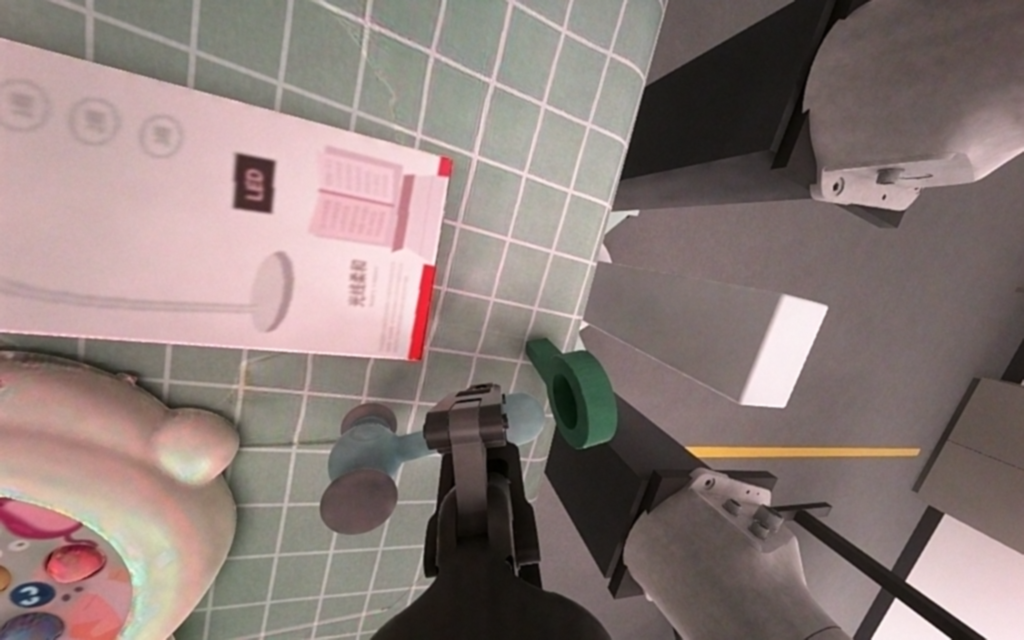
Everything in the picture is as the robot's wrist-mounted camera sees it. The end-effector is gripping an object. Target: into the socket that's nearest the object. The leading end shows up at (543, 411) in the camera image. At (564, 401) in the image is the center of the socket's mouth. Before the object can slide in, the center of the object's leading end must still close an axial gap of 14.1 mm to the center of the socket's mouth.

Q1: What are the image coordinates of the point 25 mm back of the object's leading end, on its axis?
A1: (507, 420)

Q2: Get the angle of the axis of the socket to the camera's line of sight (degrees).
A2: 68°

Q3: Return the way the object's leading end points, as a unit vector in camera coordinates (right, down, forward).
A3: [0.95, -0.16, 0.28]

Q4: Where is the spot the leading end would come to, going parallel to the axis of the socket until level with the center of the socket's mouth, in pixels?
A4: (563, 406)

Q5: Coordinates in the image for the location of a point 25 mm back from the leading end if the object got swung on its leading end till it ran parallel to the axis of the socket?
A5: (507, 420)

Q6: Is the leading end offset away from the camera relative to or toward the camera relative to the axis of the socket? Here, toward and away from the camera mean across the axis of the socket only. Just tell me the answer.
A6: Away

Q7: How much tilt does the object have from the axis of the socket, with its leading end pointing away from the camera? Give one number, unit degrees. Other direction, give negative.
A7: 1
